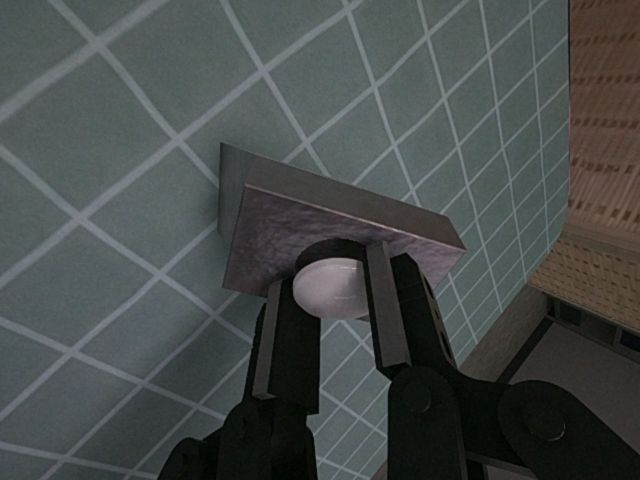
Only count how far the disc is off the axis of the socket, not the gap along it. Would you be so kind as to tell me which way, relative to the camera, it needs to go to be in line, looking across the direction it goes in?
Away from the camera
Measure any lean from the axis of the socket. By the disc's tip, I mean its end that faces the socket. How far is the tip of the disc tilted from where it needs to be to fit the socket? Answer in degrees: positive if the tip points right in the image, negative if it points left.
+2°
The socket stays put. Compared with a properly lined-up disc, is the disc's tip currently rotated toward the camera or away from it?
The tip is rotated 6° toward the camera.
